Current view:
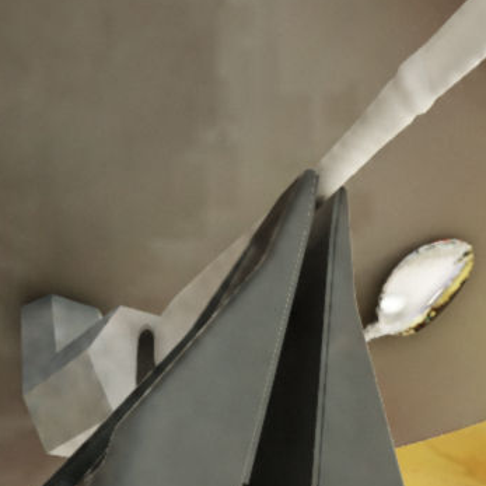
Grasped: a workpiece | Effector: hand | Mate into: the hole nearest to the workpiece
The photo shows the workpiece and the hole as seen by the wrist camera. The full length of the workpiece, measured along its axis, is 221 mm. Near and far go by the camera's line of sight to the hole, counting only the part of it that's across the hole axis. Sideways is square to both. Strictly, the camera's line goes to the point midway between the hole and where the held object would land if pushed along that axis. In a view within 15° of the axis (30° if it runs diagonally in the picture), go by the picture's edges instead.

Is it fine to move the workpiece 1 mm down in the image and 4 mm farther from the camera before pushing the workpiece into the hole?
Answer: No. That move goes the wrong way. Tilt the workpiece's rear end 8° down in the image, pivoting on its leading end. Move the workpiece 1 mm down in the image and 4 mm closer to the camera. Then slide it straight in.
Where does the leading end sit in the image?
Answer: (157, 352)
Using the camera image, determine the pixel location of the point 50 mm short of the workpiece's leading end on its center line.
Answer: (242, 263)
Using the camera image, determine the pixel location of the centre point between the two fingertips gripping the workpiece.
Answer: (314, 193)
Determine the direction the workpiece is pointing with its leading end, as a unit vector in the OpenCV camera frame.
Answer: [-0.49, 0.54, 0.69]
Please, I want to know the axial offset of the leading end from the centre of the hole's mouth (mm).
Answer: 2 mm
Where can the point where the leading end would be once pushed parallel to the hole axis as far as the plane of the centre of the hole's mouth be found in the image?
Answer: (154, 354)
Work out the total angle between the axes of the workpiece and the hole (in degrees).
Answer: 8°
